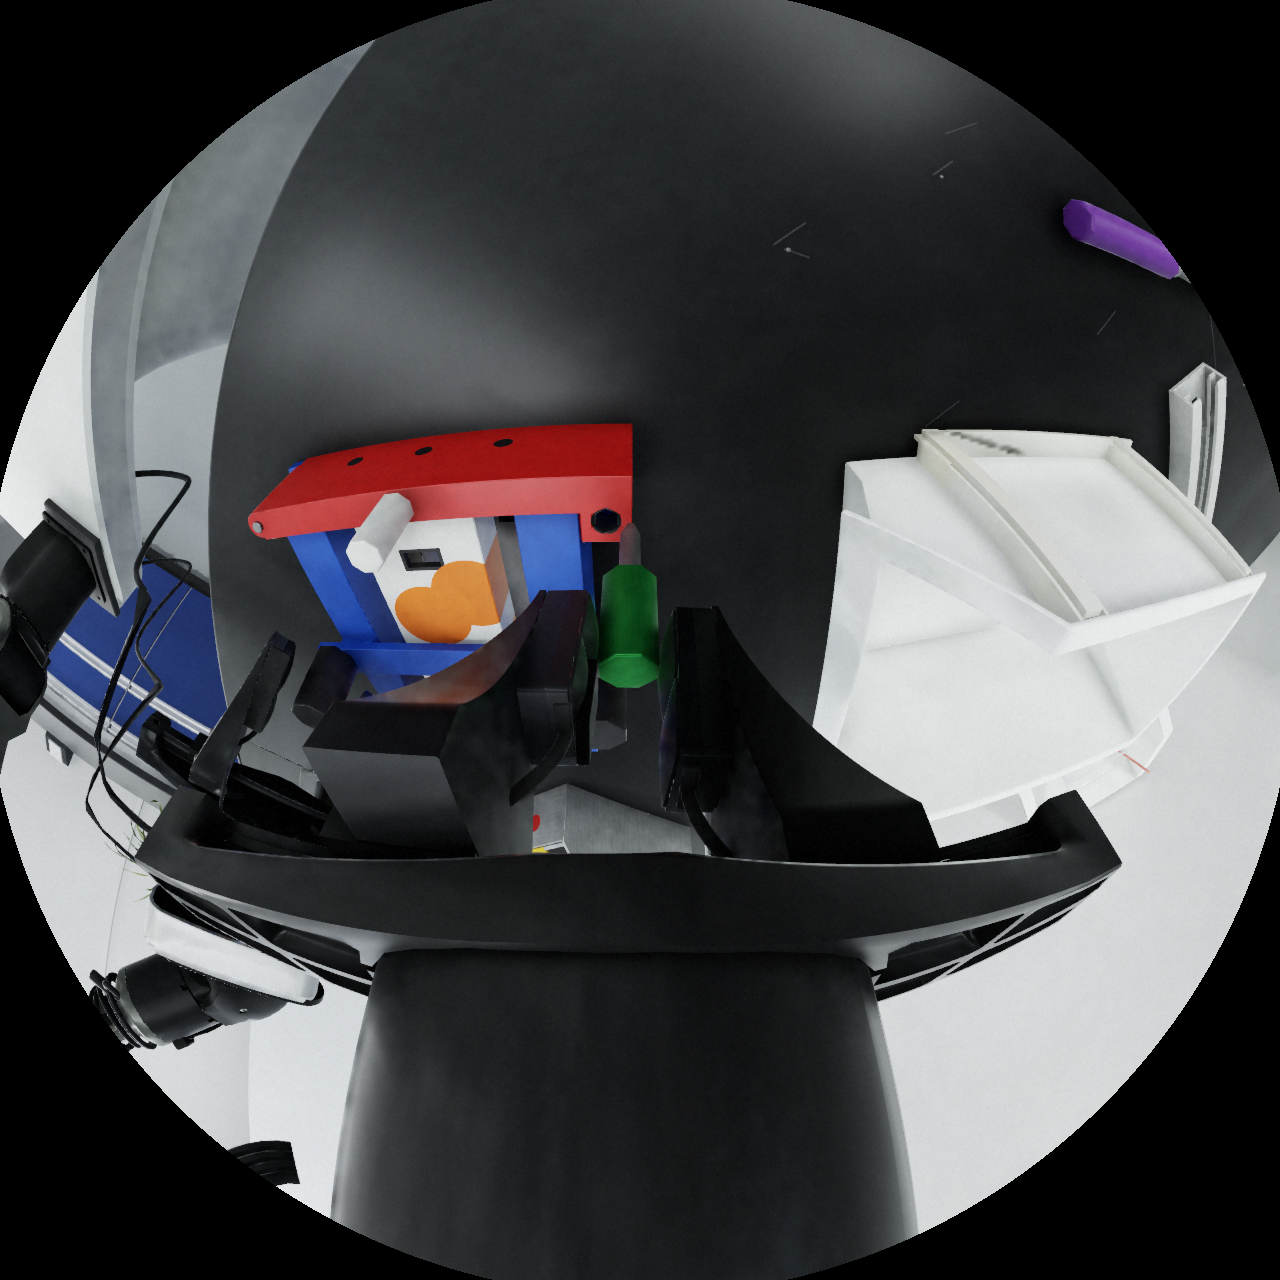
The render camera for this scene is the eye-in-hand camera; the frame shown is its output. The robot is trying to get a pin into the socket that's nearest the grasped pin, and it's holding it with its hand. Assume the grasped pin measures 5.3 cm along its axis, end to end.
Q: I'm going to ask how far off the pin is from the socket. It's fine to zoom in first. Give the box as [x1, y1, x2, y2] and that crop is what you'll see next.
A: [540, 480, 680, 620]
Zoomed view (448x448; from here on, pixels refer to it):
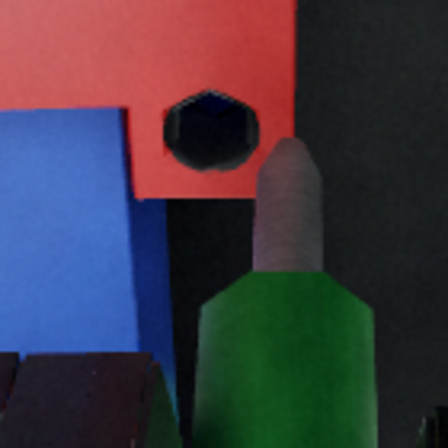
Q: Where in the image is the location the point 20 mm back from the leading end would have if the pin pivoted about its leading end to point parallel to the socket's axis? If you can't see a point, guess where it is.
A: [288, 279]
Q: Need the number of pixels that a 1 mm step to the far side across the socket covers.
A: 8.5
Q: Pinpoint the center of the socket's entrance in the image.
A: [211, 134]
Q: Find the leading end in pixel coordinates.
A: [289, 147]
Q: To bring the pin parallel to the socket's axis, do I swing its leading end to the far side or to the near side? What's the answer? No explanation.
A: Far side
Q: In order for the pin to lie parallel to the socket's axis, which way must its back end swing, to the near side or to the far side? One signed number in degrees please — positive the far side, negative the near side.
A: -4
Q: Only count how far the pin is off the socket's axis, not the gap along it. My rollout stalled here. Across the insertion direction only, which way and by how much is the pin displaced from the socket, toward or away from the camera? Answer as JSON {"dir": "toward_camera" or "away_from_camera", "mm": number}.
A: {"dir": "toward_camera", "mm": 1}
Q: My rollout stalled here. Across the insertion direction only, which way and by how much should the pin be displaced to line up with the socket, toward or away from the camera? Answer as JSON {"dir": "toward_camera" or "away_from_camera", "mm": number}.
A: {"dir": "away_from_camera", "mm": 1}
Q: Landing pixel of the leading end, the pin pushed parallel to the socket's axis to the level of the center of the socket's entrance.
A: [289, 131]
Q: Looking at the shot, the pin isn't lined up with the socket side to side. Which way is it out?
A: Right
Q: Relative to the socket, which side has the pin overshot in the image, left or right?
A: Right
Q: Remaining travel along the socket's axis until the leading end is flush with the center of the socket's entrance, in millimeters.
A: 3 mm
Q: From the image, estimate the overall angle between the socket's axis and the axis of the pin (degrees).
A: 4
